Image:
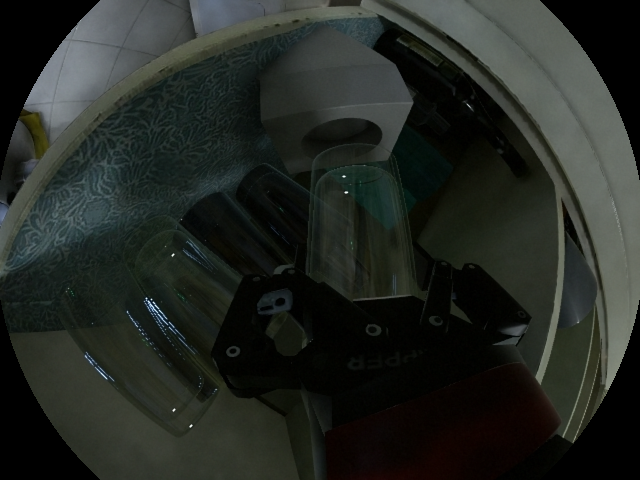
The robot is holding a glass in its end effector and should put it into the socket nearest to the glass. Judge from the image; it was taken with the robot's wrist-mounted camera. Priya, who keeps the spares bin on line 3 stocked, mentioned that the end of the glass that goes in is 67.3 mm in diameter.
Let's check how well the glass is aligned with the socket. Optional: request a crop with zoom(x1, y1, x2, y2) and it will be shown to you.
zoom(130, 90, 470, 430)
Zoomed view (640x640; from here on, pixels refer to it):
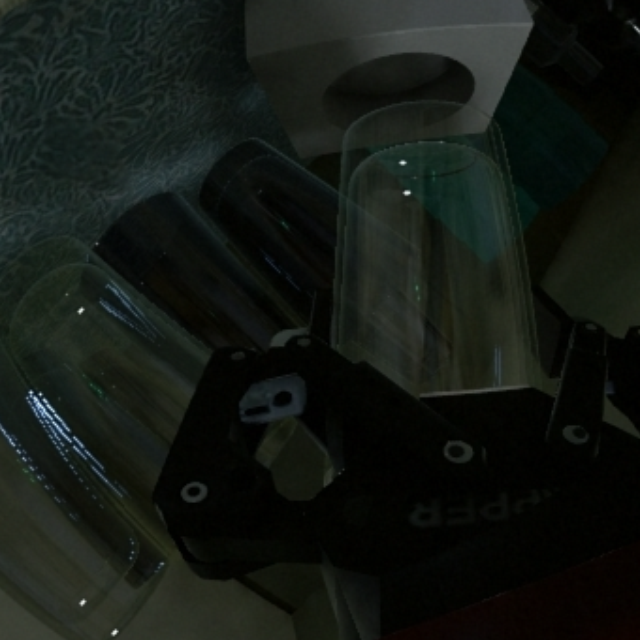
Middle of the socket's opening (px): [398, 99]
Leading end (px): [421, 132]
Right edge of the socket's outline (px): [475, 85]
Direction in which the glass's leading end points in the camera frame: [-0.04, -1.00, 0.07]
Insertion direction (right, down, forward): [-0.14, -0.98, 0.11]
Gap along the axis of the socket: 20.7 mm
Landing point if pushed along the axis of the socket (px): [411, 90]
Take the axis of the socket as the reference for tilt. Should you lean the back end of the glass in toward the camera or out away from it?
toward
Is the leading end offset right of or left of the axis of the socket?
Right
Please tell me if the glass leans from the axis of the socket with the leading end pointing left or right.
Right
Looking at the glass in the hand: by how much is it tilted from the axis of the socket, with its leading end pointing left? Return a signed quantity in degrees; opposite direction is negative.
-7
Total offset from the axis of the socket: 8.3 mm
